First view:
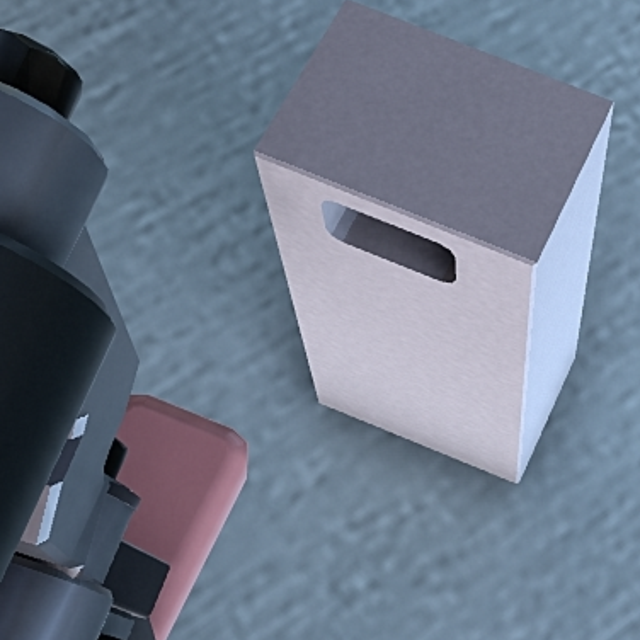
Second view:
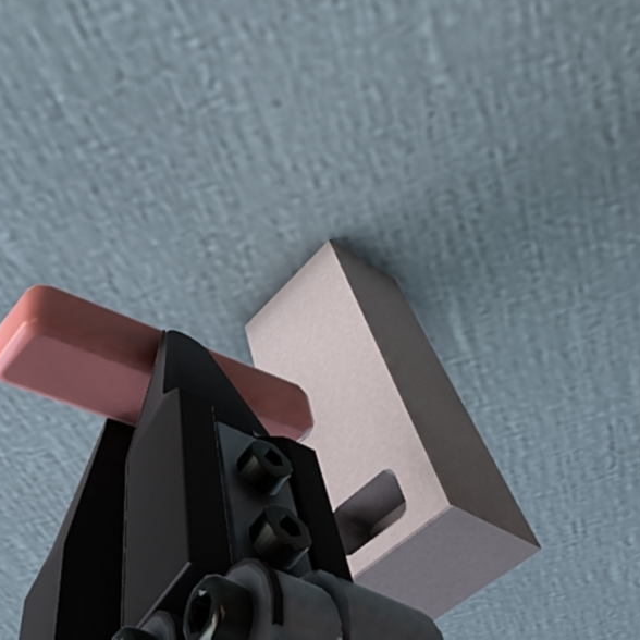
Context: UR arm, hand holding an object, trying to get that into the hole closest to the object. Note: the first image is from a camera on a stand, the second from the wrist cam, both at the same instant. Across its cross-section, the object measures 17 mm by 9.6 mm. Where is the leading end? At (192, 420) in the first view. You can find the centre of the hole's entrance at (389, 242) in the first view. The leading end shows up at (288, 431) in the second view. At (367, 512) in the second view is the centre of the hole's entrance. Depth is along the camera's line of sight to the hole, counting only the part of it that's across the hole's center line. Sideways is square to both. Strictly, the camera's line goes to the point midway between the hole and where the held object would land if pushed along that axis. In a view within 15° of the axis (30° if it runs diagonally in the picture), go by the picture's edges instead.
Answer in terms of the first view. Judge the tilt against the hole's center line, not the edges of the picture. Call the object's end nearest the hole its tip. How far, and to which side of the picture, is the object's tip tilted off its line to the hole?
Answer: 2° to the left

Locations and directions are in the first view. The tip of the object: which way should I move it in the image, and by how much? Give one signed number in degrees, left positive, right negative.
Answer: -2°

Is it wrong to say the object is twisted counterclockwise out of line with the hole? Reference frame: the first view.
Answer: Yes

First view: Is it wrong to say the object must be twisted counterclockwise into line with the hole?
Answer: No

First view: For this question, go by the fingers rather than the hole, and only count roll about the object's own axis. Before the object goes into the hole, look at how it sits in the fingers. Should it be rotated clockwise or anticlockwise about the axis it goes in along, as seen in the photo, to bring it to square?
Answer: It should be rotated anticlockwise.

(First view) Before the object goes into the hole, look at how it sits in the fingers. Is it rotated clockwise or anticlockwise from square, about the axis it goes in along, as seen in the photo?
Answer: It's rotated clockwise from square.

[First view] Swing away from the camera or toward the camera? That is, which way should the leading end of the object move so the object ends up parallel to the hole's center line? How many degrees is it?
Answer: toward, 5°

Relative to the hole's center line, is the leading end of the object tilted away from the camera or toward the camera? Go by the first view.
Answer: away

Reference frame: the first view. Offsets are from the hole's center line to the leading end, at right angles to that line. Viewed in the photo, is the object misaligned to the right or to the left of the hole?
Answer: Left

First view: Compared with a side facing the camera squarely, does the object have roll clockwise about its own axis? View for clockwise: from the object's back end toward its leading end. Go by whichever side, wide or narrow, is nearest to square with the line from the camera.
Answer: no
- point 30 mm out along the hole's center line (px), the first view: (279, 448)
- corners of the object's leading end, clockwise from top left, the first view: (129, 381), (254, 431), (252, 457), (132, 409)
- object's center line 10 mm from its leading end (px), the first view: (152, 495)
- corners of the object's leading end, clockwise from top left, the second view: (257, 431), (310, 388), (321, 431), (265, 473)
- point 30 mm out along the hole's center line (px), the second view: (255, 460)
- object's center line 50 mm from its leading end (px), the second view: (49, 342)
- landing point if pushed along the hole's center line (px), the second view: (406, 489)
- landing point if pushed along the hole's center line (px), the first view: (313, 207)
